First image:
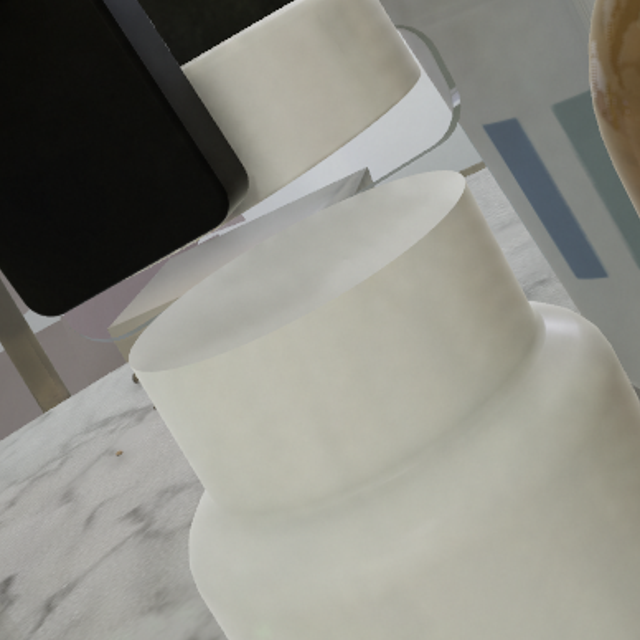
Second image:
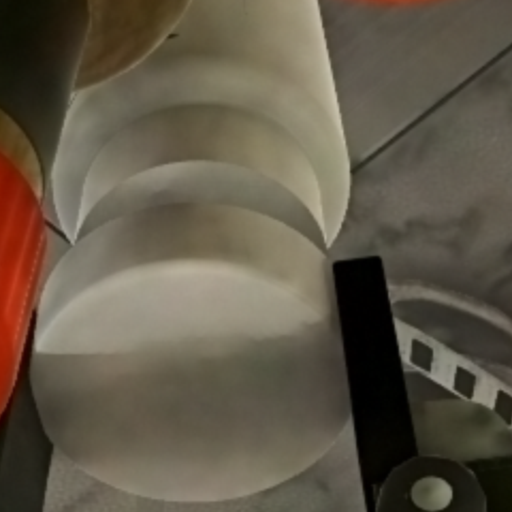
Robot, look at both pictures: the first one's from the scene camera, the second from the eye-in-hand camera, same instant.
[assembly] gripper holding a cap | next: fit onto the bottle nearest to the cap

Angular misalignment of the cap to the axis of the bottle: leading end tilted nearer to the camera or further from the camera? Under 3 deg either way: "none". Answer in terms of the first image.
none

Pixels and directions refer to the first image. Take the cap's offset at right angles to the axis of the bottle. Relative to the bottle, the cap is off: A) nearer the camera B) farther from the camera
B

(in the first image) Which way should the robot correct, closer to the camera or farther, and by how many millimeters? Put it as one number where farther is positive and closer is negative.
-2 mm

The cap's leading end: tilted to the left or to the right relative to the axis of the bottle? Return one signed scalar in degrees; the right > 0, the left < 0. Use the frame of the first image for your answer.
2.4
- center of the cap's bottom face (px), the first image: [236, 185]
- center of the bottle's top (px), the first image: [297, 261]
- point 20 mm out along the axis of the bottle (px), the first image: [206, 98]
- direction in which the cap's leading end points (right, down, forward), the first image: [0.50, 0.85, 0.18]
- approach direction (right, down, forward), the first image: [0.46, 0.87, 0.20]
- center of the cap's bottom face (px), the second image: [194, 325]
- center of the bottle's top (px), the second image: [200, 270]
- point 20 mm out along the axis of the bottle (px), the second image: [198, 356]
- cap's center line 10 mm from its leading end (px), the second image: [193, 373]
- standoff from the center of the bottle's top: 10 mm
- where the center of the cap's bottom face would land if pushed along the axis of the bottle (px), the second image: [195, 283]
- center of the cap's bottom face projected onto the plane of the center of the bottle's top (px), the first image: [281, 266]

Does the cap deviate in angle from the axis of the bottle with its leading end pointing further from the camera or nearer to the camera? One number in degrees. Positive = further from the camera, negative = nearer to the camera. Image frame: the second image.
-2.8

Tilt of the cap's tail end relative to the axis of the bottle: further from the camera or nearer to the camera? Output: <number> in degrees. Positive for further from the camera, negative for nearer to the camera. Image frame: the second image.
2.8
